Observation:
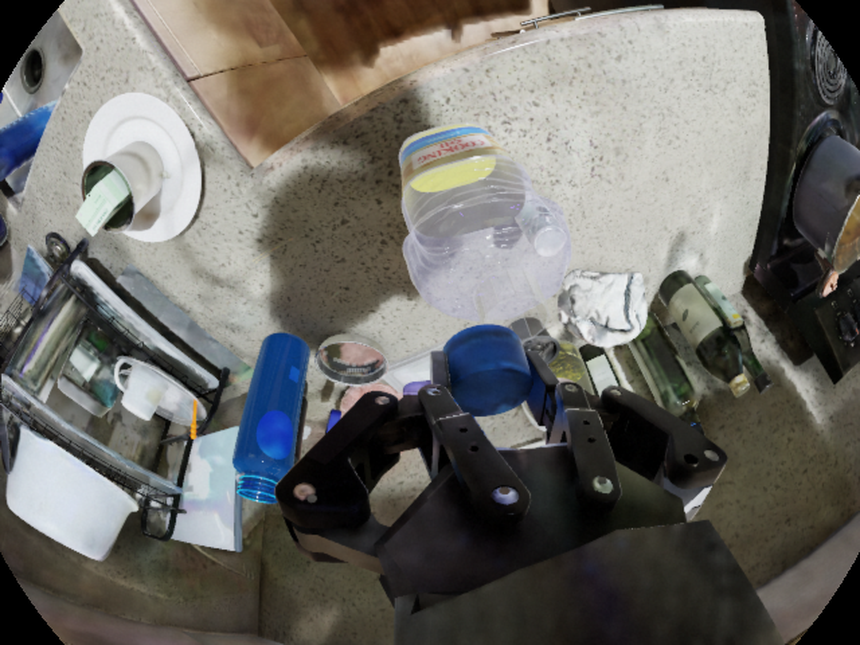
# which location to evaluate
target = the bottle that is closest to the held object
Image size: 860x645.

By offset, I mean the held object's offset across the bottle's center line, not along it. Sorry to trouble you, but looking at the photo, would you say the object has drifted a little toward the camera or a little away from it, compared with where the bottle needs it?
away

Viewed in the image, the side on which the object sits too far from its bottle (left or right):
Left

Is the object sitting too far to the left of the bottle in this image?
Yes
